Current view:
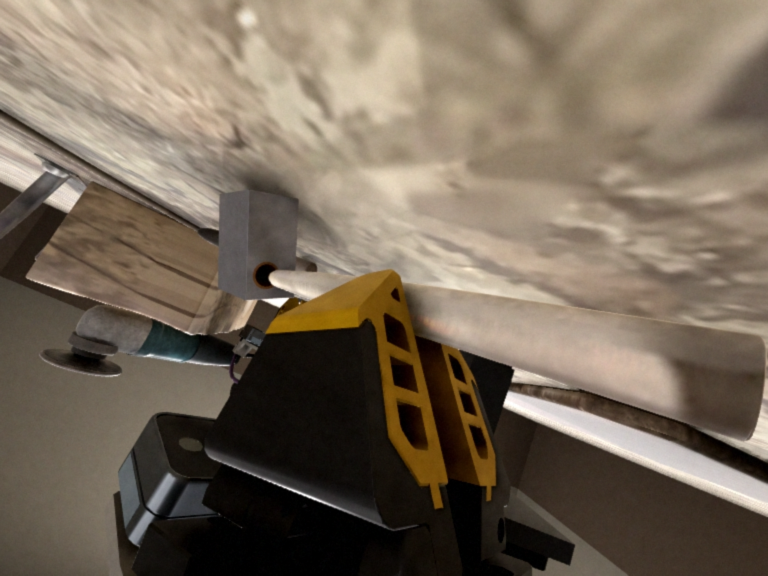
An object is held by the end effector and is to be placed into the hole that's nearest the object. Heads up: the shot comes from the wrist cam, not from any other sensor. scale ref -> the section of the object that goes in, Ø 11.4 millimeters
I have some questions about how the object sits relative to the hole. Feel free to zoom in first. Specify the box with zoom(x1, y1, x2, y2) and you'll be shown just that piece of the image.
zoom(240, 220, 340, 320)
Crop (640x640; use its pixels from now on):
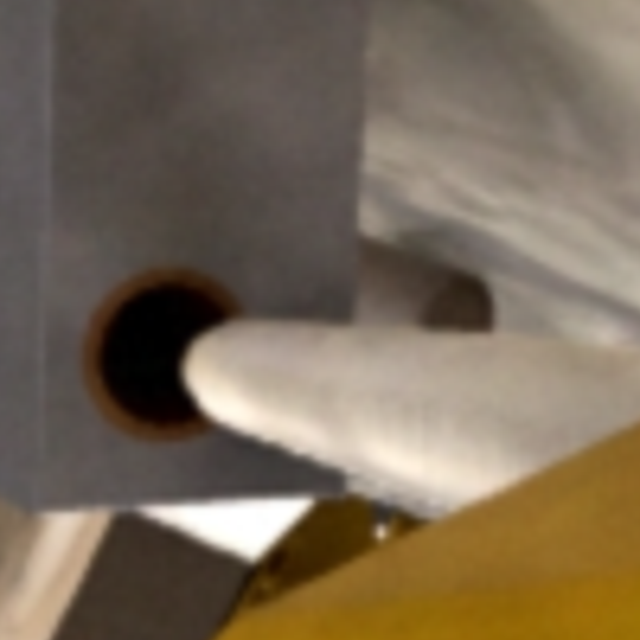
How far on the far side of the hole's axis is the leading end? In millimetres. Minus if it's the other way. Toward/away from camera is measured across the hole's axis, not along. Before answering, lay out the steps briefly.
Leading end at (215, 366), hole at (170, 355)
Gap along the axis ≈ 0.1 mm
Pushed straight in, it lands at (214, 366)
Its miss has a component of 46.0 px away from the camera
Scale that way ≈ 11.17 px/mm
Offset = 46.0 / 11.17 = 4.1 mm
Final answer: 4.1
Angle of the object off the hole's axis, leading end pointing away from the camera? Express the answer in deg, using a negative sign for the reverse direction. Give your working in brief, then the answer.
If it were straight, the object would be seen about 27° from end-on
It's seen about 28° from end-on
Its tail end leans 28 - 27 = 1° away from the camera, so its leading end points towards the camera
Final answer: -1
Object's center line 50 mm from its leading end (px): (565, 447)
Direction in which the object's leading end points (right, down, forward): [-0.72, -0.13, 0.68]
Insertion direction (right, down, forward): [-0.70, -0.15, 0.70]
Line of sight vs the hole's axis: 26°
